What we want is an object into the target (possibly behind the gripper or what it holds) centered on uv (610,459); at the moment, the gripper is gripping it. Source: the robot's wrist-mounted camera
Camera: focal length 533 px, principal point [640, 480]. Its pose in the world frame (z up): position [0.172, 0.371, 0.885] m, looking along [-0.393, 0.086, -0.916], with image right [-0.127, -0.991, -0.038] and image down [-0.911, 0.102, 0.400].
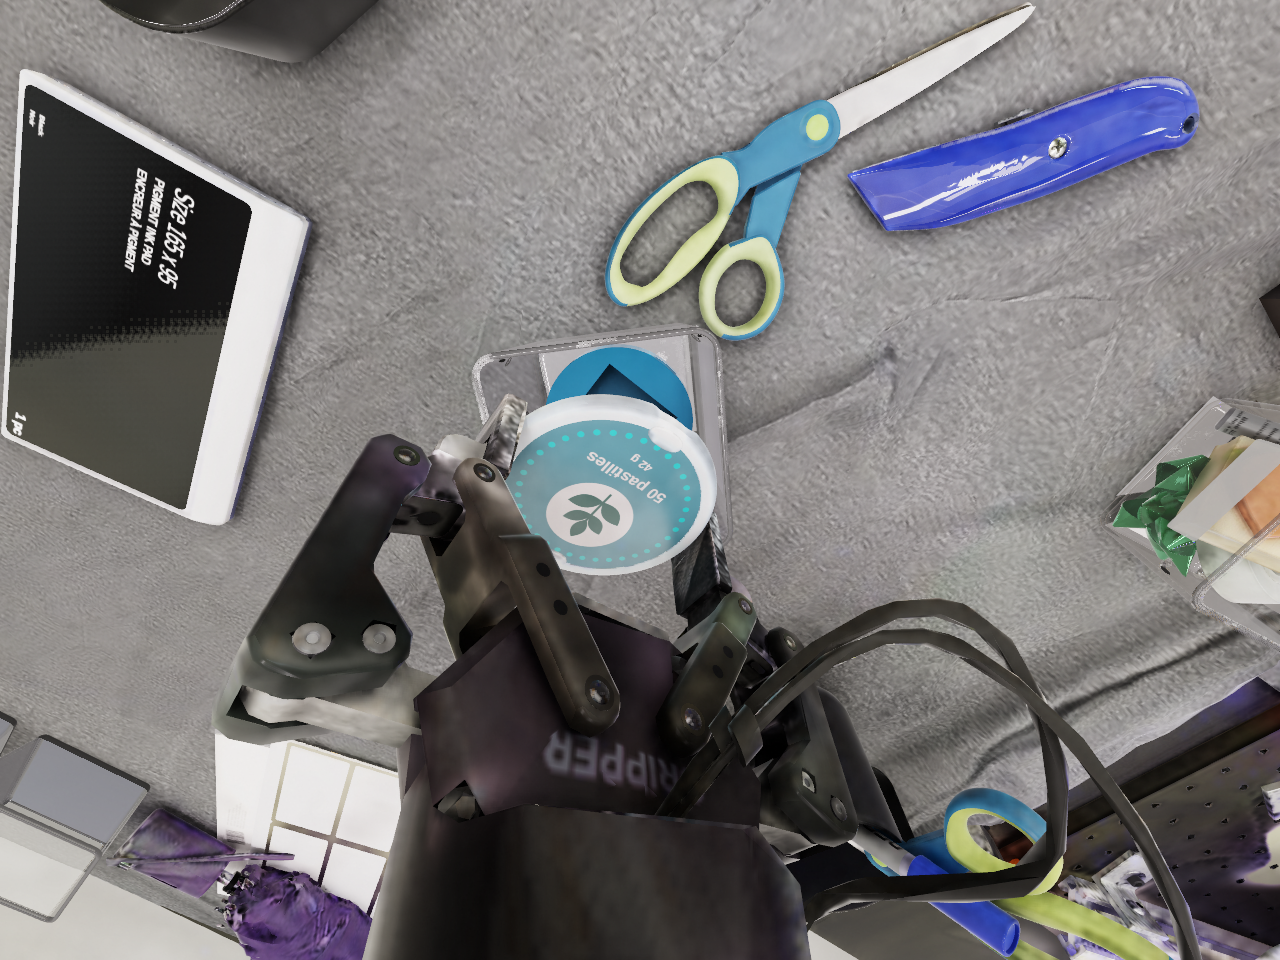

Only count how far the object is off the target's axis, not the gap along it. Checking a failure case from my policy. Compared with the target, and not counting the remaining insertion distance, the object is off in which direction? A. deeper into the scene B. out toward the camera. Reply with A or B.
B
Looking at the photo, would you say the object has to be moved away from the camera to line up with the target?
Yes
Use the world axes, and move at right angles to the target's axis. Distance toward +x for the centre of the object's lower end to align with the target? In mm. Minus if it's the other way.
-4.9
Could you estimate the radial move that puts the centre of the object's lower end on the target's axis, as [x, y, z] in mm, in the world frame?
[-4.9, 2.3, 0.0]
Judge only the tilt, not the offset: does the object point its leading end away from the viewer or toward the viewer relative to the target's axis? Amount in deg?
Toward, 14.0°
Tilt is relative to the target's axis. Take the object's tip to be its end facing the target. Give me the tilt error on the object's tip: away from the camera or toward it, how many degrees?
Toward the camera, 14.0°
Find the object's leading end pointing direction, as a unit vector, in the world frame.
[0.27, 0.03, -0.96]
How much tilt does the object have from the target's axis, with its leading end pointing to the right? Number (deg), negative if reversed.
-7.4
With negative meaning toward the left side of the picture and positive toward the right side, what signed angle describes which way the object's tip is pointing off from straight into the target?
-7.4°
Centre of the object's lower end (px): [603, 492]
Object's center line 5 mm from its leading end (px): [603, 502]
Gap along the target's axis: 44.0 mm
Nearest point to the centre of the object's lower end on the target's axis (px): [599, 505]
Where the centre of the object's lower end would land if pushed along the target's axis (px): [614, 448]
